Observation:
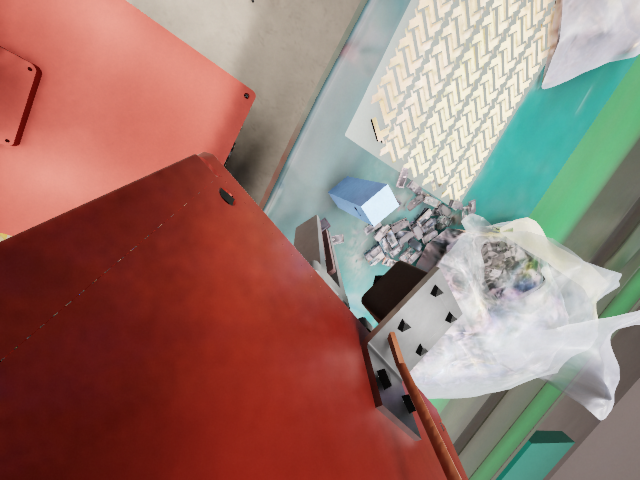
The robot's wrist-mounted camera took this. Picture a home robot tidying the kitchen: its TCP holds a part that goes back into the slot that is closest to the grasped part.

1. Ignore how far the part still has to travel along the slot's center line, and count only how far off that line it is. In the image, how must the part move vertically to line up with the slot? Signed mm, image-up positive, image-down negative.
-8.5 mm

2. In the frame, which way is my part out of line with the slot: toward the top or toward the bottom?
top

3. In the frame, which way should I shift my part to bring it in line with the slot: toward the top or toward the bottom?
bottom
